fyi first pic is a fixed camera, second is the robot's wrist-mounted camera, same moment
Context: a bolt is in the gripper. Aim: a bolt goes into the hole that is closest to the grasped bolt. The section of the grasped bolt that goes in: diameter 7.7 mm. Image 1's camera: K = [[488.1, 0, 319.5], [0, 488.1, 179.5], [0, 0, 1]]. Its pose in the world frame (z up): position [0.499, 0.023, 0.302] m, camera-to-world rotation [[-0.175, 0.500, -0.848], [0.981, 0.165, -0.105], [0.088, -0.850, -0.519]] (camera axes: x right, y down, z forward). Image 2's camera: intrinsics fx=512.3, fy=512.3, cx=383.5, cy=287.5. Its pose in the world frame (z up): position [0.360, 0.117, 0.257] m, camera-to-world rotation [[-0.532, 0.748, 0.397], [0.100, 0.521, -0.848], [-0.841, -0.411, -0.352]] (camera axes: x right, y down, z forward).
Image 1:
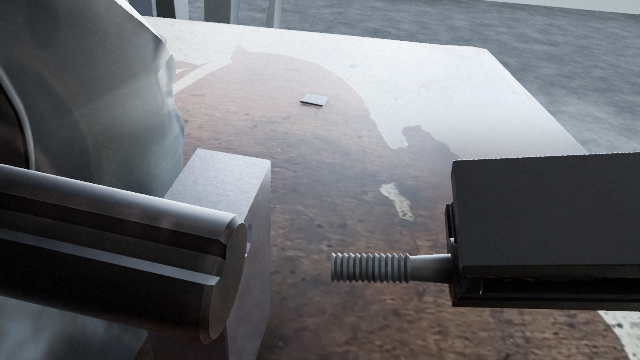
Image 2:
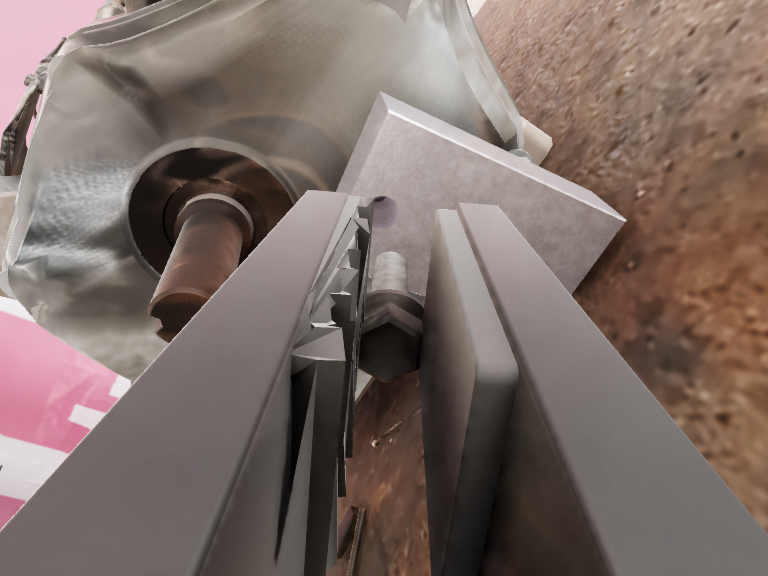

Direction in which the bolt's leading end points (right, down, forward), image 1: [-0.99, 0.02, 0.15]
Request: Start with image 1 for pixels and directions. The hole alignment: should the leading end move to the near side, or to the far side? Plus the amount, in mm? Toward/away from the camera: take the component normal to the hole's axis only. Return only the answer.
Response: 1.2 mm to the far side
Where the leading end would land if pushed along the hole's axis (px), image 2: (380, 223)
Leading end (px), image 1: (332, 267)
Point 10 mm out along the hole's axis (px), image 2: (385, 229)
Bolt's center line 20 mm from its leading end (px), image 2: (388, 305)
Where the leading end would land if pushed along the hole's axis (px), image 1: (244, 251)
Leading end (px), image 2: (390, 267)
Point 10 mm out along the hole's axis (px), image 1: (283, 247)
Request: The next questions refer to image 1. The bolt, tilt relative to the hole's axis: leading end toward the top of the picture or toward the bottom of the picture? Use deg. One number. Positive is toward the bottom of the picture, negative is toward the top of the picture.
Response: 10
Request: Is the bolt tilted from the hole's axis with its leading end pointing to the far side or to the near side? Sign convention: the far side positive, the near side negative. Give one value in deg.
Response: 4
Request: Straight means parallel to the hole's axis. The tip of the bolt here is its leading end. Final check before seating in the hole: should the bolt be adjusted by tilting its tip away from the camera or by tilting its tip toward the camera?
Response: It should be adjusted by tilting its tip 4° toward the camera.
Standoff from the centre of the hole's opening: 24.0 mm
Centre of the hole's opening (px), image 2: (381, 213)
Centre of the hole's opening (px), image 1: (247, 240)
